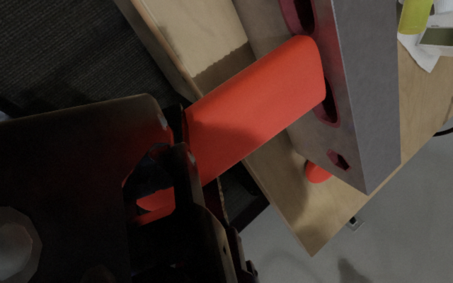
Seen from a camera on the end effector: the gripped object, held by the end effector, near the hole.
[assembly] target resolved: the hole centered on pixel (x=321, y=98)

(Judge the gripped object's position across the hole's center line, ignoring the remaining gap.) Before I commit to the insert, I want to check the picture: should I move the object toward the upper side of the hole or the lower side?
Move it toward the lower side in the picture.

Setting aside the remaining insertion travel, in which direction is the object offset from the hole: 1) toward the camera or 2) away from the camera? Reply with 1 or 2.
1

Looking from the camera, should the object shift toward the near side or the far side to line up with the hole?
Far side

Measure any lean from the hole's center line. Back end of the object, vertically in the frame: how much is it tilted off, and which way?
4°, up

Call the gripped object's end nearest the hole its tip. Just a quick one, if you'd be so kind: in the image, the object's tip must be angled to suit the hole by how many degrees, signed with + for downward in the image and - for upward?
-4°
